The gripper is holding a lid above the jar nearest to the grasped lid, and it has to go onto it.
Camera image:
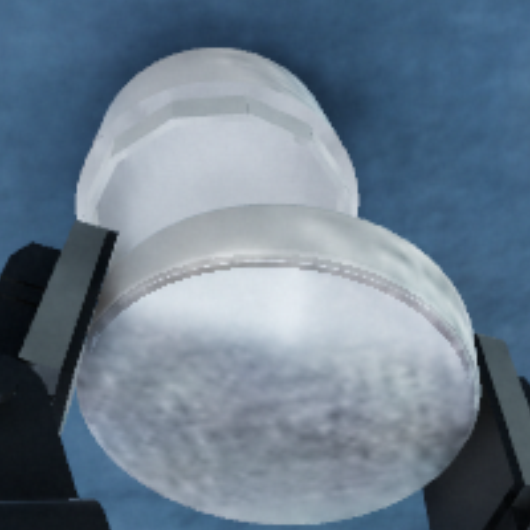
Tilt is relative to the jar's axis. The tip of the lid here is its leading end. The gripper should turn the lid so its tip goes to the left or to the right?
So the tip goes to the left.
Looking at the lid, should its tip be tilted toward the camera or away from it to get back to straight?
away
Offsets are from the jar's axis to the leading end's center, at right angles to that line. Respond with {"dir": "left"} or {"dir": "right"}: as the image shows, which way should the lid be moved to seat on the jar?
{"dir": "left"}
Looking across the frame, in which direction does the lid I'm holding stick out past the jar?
To the right.
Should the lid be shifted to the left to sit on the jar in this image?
Yes
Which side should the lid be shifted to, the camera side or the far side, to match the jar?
The far side, 3.2 mm.
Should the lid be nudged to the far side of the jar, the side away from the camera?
Yes
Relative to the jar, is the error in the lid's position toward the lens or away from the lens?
Toward the lens
